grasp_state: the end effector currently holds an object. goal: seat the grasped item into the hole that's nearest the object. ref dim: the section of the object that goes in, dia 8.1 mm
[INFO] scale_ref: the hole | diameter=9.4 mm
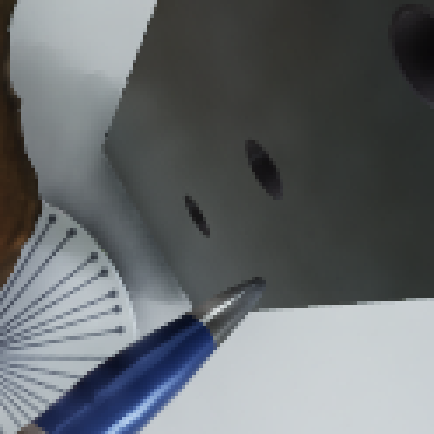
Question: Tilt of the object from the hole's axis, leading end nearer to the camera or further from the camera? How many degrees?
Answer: further, 20.7 degrees
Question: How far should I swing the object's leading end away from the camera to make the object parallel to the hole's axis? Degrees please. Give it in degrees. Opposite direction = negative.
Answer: -20.7
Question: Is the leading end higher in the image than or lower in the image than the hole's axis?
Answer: lower
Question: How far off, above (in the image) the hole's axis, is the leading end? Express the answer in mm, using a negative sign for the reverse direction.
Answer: -15.4
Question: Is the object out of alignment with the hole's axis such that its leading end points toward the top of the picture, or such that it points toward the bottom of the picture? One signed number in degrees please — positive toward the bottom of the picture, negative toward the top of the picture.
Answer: -6.6
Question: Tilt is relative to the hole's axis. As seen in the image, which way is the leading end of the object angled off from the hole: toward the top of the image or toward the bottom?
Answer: top
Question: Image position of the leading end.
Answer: (261, 282)
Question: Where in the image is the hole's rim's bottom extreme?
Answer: (279, 195)
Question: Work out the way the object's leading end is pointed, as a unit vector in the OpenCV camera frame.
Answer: [0.75, -0.56, 0.35]
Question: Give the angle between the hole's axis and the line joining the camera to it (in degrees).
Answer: 71.6 degrees
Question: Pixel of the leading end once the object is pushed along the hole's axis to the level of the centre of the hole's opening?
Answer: (311, 253)
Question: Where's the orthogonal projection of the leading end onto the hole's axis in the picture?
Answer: (213, 198)
